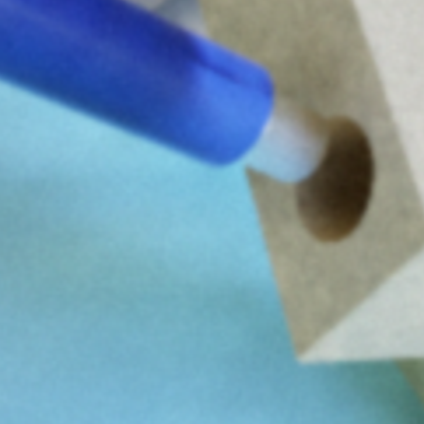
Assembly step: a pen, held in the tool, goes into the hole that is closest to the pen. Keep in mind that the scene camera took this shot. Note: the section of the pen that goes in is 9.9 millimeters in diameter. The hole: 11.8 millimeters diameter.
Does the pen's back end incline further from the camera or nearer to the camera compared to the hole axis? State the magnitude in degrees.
5.0 deg nearer
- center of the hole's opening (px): (333, 179)
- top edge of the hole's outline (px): (340, 115)
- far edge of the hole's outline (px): (295, 176)
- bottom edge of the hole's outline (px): (326, 243)
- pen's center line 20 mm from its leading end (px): (135, 73)
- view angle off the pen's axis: 50.7 deg
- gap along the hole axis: 0.2 cm
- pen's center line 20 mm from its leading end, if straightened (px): (108, 134)
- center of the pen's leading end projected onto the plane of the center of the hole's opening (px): (324, 151)
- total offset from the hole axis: 0.3 cm
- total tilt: 15.6 deg
